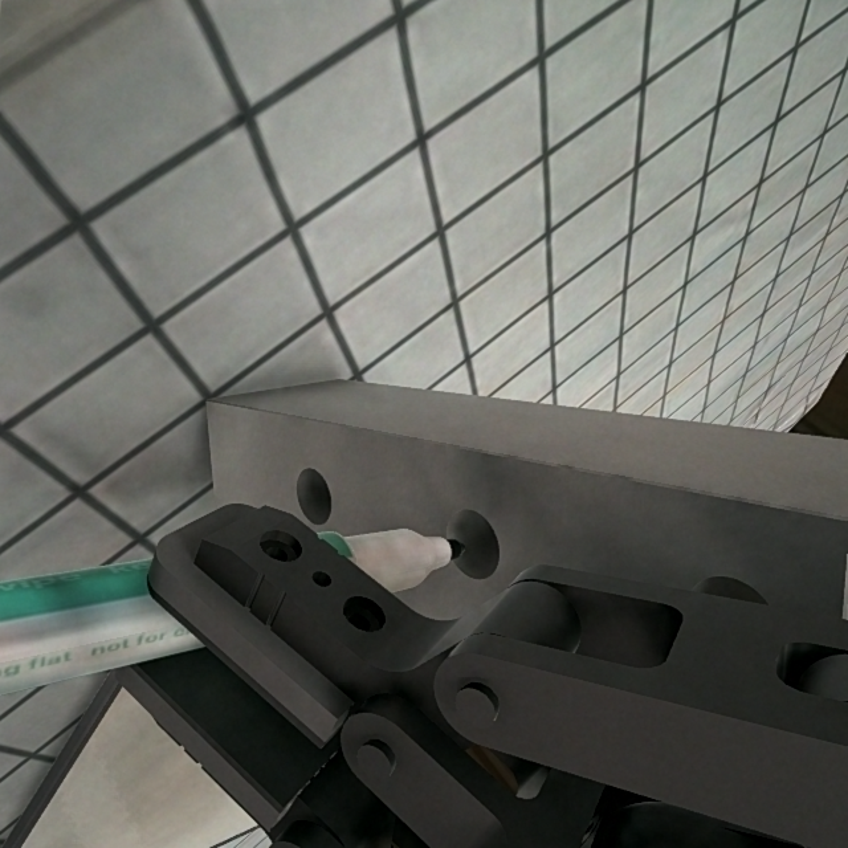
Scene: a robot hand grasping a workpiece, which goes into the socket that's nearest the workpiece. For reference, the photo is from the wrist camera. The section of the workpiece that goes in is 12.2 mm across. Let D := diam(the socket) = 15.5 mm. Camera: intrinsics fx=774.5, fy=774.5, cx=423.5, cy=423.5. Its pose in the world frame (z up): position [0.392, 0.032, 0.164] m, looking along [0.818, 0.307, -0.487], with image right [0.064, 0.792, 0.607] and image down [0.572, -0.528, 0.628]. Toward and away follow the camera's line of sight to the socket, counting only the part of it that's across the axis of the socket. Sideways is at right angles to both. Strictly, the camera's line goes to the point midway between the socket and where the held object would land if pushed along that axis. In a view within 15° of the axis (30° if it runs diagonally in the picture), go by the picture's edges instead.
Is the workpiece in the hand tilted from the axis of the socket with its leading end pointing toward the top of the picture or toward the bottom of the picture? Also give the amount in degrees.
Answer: 7 degrees down

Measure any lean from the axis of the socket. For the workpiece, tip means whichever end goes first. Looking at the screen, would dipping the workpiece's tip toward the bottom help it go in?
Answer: No

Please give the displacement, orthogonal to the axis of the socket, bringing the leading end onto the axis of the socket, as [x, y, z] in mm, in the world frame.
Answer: [-1.7, 1.0, 1.3]

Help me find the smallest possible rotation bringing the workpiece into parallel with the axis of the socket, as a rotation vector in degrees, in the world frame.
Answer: [-5, 3, 5]

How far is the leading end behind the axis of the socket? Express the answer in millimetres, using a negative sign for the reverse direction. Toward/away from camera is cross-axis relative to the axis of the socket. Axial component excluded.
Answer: 2.3

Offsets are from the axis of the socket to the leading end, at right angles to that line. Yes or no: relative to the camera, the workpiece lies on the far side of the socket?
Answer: Yes

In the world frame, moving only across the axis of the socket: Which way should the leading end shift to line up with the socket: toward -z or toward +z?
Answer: +z
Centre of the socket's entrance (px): (471, 544)
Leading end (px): (463, 546)
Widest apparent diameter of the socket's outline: 73 px
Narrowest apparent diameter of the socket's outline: 50 px
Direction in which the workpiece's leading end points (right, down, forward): [0.73, -0.03, 0.68]

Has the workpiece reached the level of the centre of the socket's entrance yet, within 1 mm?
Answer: Yes
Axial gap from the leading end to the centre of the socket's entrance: 0.4 mm
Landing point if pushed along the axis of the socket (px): (464, 546)
